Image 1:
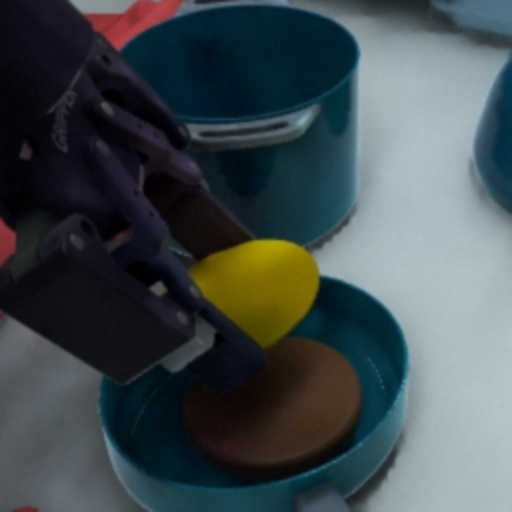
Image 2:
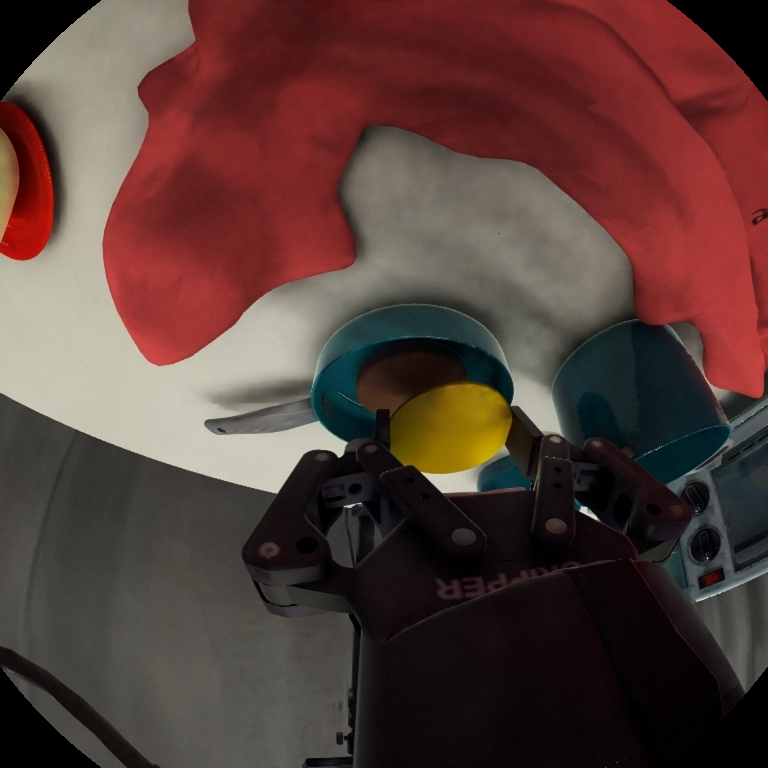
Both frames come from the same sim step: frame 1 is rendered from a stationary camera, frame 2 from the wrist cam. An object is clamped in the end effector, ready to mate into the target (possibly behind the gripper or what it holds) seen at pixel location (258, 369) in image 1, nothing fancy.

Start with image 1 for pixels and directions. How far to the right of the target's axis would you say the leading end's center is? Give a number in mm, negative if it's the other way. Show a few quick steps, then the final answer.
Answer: Leading end at [235, 303], target at [258, 369]
Gap along the axis ≈ 18.4 mm
Pushed straight in, it lands at [239, 339]
Its miss has a component of 16.2 px left
Scale that way ≈ 2.71 px/mm
Offset = 16.2 / 2.71 = 6.0 mm
=> -6.0

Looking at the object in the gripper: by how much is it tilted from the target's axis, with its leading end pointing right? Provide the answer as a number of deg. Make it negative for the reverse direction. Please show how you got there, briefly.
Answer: Leading end at [235, 303]
10 mm back along its center line: [226, 284]
If it were straight, that would be at [233, 283]
The difference has a component of 7.1 px left
At about 2.76 px/mm, that's 7.1 / 2.76 = 2.6 mm
Its back end leans asin(2.6 / 10) = 15° that way, so its leading end points right
=> 15

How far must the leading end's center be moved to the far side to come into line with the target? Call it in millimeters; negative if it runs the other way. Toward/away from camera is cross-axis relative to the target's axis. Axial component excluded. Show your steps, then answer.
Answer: Image 1: leading end at [235, 303], target at [258, 369]
Image 2: leading end at [450, 431], target at [412, 409]
Let g be the gap along the axis, d the offset away from image 1's camera, and s the offset to the right in image 1
s ≈ -6.0 mm
In image 1 it looks 25.8 mm out along the axis: 0.72 g + 0.69 d + 0.01 s = 25.8
In image 2 it looks 18.4 mm across the axis (right is positive): 1.0 d - 0.05 s = 18.4
Solving: g = 18.6 mm, d = 18.1 mm
=> -18.1
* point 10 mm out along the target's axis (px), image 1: [256, 349]
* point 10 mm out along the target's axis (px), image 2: [413, 424]
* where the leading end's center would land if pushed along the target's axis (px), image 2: [446, 402]

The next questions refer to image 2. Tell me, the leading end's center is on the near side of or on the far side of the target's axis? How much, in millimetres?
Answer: 3.9 mm to the near side

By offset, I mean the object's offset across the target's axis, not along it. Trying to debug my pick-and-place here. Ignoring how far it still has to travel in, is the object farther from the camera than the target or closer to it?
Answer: Closer
